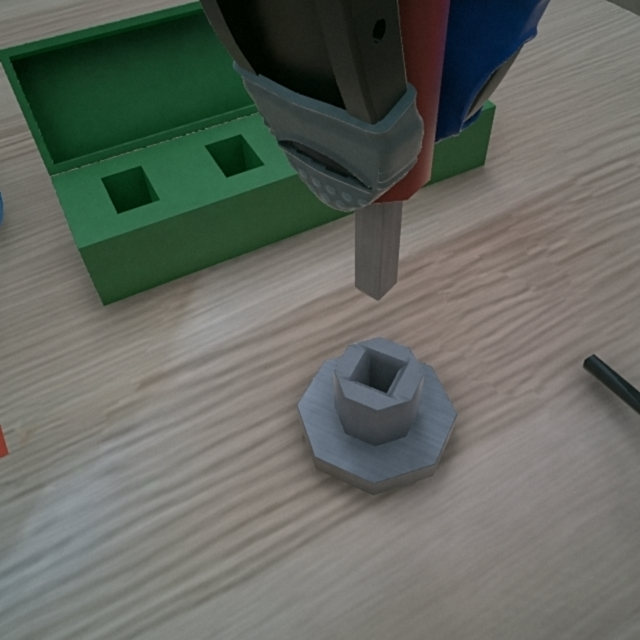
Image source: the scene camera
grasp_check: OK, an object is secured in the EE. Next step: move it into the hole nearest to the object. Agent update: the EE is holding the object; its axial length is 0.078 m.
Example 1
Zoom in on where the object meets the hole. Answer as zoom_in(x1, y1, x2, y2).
zoom_in(230, 140, 530, 440)
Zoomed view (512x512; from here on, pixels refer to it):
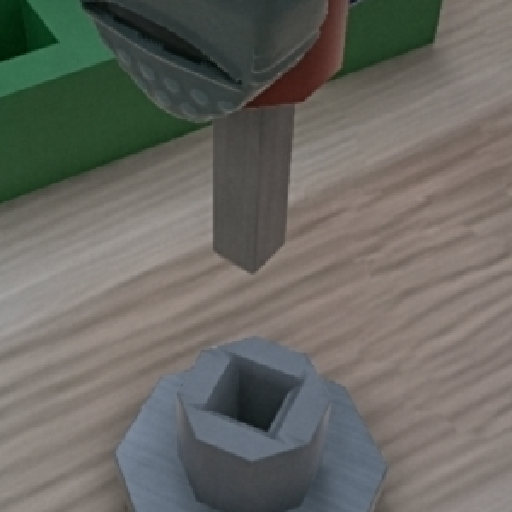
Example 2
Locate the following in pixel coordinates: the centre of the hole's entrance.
(253, 395)
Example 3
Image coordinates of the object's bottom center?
(248, 255)
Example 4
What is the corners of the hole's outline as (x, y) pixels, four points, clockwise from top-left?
(235, 357), (300, 381), (272, 435), (205, 409)
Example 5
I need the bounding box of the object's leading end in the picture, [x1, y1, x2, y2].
[213, 230, 283, 281]
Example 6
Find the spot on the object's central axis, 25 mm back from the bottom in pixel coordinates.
(253, 120)
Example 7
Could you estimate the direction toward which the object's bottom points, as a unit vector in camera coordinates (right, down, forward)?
[0.04, 0.64, 0.76]
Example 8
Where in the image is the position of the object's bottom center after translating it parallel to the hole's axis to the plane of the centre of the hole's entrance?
(242, 390)
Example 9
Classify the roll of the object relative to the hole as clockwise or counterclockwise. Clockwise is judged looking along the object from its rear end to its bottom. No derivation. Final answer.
Clockwise
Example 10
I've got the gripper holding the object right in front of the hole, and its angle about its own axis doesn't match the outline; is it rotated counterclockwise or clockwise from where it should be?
It's rotated 12° clockwise from where it should be.
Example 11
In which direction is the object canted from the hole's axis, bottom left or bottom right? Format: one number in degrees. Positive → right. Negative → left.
1
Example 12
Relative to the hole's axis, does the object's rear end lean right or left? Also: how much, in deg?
Left, 1 degree
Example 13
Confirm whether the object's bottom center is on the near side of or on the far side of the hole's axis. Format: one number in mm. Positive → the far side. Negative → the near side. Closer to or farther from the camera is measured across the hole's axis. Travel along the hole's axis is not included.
1
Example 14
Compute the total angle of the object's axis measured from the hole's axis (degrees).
1 degree
